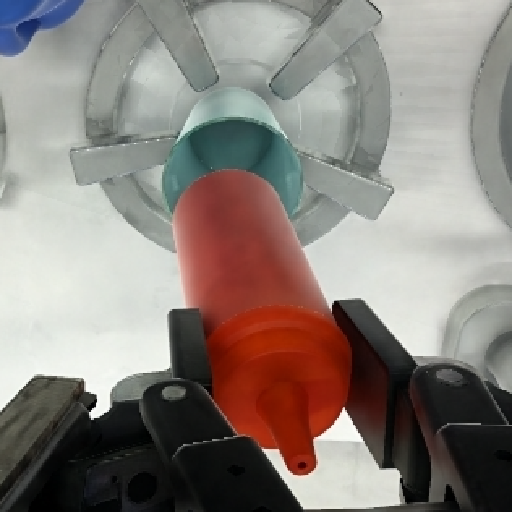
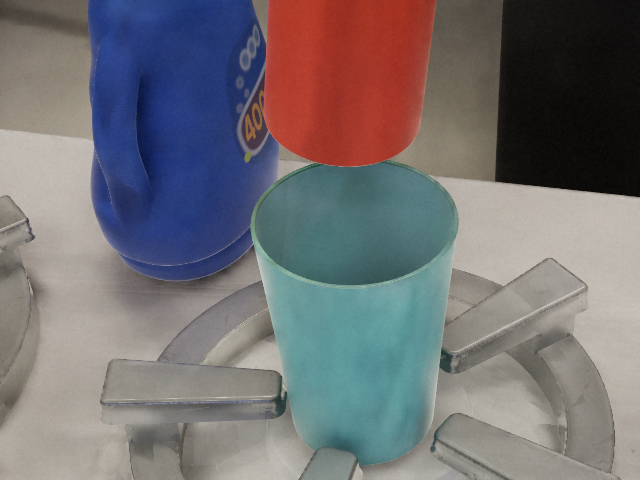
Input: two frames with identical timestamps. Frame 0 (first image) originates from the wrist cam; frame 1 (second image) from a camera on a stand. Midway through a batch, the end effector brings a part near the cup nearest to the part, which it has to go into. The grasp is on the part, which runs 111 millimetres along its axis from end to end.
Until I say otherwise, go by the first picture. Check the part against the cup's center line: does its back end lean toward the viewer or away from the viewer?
Away
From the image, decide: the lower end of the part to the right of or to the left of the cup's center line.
Left
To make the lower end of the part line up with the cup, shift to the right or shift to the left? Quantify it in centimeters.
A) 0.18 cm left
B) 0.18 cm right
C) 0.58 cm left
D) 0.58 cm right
B
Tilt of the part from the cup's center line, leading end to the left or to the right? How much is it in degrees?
Left, 6 degrees
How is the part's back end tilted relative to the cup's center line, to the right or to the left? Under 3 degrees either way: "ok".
Right
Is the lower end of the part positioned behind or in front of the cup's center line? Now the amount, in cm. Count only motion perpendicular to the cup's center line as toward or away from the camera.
Behind, 0.08 cm
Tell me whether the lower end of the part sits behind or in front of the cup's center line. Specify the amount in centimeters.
Behind, 0.08 cm
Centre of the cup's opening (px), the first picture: [231, 185]
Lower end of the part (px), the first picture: [227, 220]
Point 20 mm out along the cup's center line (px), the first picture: [232, 206]
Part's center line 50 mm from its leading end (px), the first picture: [251, 299]
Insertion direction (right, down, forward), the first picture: [0.11, -0.48, 0.87]
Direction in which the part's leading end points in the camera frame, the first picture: [-0.01, -0.50, 0.86]
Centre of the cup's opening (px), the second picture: [354, 218]
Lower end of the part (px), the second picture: [341, 119]
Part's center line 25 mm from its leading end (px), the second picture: [350, 24]
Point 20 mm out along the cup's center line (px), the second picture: [351, 150]
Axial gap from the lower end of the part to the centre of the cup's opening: 2.90 cm
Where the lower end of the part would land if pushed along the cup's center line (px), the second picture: [346, 220]
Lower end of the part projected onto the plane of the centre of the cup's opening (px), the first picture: [226, 188]
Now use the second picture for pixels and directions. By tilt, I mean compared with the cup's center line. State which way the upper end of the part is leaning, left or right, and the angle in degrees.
Right, 6 degrees
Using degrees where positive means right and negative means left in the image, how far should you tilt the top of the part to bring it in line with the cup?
-6°
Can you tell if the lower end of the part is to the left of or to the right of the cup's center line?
Left
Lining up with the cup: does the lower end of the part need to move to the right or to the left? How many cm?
Right, 0.19 cm
